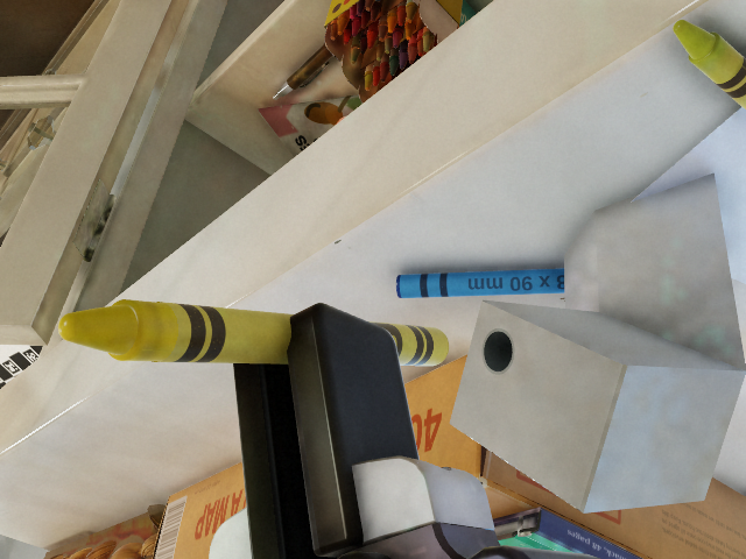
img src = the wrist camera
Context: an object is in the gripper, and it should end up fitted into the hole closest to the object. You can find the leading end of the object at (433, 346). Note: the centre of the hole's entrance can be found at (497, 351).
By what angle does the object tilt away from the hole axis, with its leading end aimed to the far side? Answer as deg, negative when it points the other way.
21
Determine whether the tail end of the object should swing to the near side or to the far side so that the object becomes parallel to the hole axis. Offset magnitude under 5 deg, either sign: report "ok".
far side
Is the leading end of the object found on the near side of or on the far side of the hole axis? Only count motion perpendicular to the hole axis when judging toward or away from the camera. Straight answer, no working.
near side
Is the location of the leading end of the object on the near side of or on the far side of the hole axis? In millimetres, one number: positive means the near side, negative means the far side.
3.8
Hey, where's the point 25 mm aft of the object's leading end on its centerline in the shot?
(367, 343)
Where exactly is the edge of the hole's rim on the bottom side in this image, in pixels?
(496, 371)
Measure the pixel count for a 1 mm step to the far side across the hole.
3.1
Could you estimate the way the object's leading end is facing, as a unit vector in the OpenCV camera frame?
[0.55, 0.09, 0.83]
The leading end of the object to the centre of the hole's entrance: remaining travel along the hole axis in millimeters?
22.5 mm
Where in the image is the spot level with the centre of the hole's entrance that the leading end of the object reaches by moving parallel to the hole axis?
(509, 351)
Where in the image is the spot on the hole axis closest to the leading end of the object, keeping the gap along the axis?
(421, 347)
